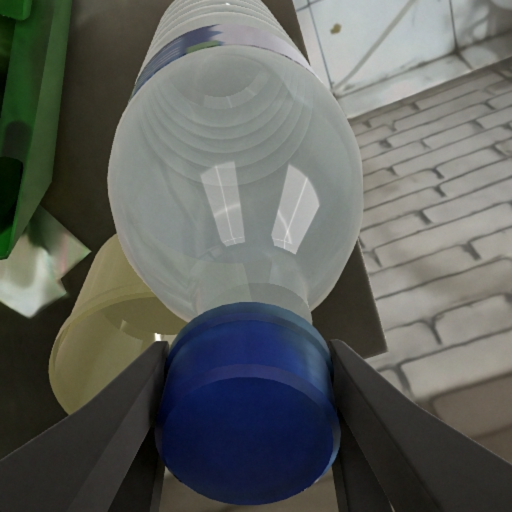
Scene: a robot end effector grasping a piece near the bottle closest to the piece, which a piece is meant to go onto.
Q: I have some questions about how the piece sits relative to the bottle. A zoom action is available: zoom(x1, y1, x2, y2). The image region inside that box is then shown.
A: zoom(110, 220, 370, 480)
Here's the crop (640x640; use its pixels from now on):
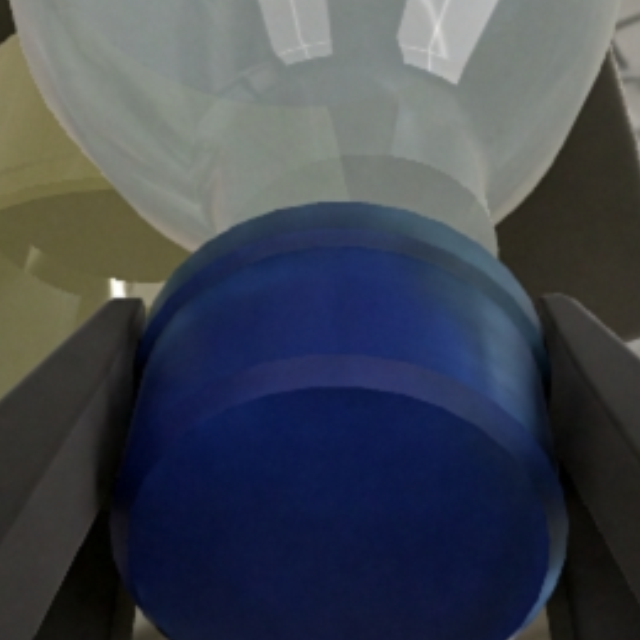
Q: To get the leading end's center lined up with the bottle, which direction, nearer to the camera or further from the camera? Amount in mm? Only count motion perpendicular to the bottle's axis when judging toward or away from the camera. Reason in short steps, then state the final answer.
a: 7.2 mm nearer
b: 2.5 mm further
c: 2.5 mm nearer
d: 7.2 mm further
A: Leading end at [343, 379], bottle at [358, 269]
Gap along the axis ≈ 11.1 mm
Pushed straight on, it lands at [333, 292]
Its miss has a component of 20.3 px further from the camera
Scale that way ≈ 8.16 px/mm
Offset = 20.3 / 8.16 = 2.5 mm
Answer: c
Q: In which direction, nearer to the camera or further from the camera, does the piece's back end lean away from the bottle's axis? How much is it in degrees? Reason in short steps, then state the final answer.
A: If it were straight, the piece would be seen about 46° from end-on
It's seen about 38° from end-on
Its back end leans 46 - 38 = 8° nearer to the camera, so its leading end points further from the camera
Answer: 8° nearer
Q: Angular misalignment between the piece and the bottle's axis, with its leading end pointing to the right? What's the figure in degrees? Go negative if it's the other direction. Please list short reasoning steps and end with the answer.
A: Leading end at [343, 379]
20 mm back along its center line: [338, 555]
If it were straight, that would be at [364, 579]
The difference has a component of 22.6 px to the left
At about 13.81 px/mm, that's 22.6 / 13.81 = 1.6 mm
Its back end leans asin(1.6 / 20) = 5° that way, so its leading end points to the right
Answer: 5
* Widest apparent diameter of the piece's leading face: 410 px
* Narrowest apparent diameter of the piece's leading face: 330 px
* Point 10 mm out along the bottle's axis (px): [369, 345]
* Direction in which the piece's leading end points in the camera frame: [0.01, -0.43, 0.90]
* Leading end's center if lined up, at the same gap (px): [370, 354]
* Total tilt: 9°
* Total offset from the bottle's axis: 3.6 mm
